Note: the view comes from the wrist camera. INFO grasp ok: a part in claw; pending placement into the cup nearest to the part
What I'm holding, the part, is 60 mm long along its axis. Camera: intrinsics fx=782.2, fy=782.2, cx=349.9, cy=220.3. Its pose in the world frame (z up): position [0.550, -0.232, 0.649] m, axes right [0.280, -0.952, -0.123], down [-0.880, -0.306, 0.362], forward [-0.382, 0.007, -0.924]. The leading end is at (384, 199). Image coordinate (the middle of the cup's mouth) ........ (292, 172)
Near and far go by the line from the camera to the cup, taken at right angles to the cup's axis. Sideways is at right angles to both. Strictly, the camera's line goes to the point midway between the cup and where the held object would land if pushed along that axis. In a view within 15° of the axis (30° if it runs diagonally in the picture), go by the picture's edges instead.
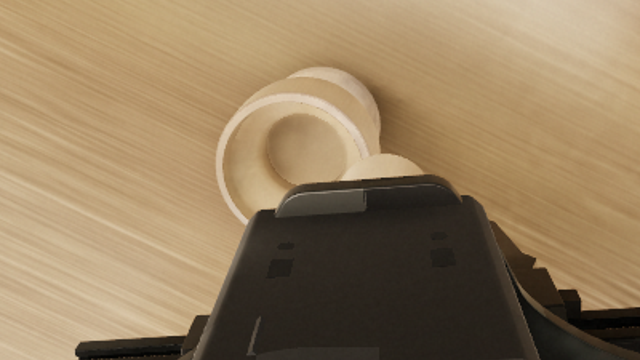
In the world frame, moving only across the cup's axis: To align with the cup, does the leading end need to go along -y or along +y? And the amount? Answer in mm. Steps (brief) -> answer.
Move right ≈ -26.5 mm, along [-0.11, -0.99, 0.00]
Move farther from the camera ≈ 13.2 mm, along [-0.99, 0.11, 0.00]
y: -26.5 × -0.99 + 13.2 × 0.11 = 27.7 mm
Final answer: 27.7 mm +y

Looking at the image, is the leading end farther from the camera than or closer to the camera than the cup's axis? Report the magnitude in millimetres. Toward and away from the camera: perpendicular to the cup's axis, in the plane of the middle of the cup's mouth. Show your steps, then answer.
Leading end at (384, 199), cup at (292, 172)
Gap along the axis ≈ 26.0 mm
Pushed straight in, it lands at (391, 169)
Its miss has a component of 42.5 px closer to the camera
Scale that way ≈ 3.21 px/mm
Offset = 42.5 / 3.21 = 13.2 mm
Final answer: 13.2 mm closer

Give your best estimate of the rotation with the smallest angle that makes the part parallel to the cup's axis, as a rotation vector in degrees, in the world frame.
[-4, -1, 0]

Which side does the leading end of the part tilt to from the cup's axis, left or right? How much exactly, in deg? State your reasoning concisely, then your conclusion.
Leading end at (384, 199)
10 mm back along its center line: (384, 213)
If it were straight, that would be at (381, 212)
The difference has a component of 2.9 px right
At about 4.0 px/mm, that's 2.9 / 4.0 = 0.7 mm
Its tail end leans asin(0.7 / 10) = 4° that way, so its leading end points left
Final answer: 4° left

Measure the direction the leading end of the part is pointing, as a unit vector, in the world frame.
[-0.01, 0.08, -1.00]

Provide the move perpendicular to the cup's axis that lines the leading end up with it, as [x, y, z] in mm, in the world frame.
[-10.2, 27.8, 0.0]
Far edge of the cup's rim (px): (268, 231)
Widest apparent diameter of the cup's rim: 143 px
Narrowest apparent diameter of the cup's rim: 133 px
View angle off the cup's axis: 21°
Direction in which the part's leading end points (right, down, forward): [0.05, -0.37, 0.93]
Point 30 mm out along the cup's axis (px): (270, 206)
